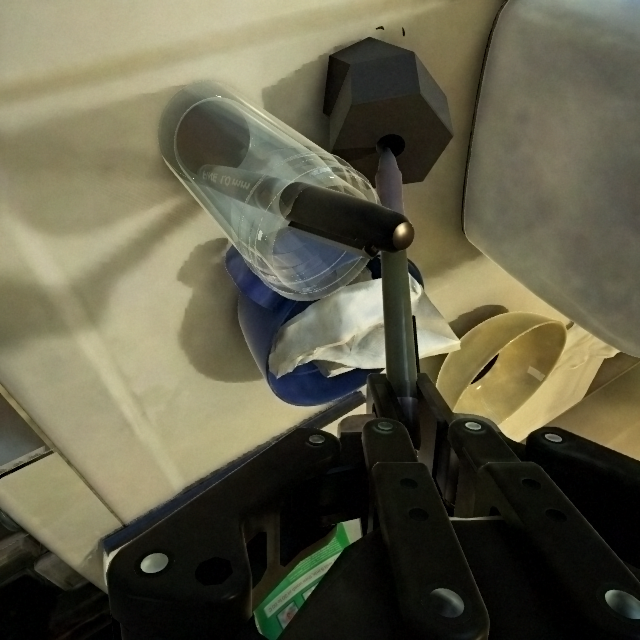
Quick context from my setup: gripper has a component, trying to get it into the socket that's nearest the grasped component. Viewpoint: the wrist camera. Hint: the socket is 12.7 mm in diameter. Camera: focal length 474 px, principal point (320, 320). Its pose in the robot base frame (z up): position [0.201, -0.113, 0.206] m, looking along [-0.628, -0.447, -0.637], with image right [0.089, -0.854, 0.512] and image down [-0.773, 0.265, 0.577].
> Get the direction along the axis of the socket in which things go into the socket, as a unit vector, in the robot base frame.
[0.34, -0.47, -0.82]
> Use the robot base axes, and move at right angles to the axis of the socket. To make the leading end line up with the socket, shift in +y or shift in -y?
-y
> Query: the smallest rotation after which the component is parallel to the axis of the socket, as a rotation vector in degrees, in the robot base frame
[0, 3, -2]
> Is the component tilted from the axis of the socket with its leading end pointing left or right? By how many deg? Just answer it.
right, 1 degree
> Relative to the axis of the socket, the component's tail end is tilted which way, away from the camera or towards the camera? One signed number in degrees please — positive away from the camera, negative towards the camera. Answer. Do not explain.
+3
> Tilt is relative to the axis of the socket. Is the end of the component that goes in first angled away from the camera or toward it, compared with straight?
toward
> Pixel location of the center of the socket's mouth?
(390, 146)
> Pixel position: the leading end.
(386, 149)
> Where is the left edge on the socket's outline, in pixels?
(375, 148)
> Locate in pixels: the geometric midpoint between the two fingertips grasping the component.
(394, 398)
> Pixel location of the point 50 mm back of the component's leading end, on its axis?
(392, 241)
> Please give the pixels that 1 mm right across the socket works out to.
2.3
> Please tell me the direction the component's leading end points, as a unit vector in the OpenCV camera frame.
[0.02, -0.89, 0.46]
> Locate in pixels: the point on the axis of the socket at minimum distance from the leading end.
(390, 149)
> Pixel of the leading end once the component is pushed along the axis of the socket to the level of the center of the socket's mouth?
(386, 146)
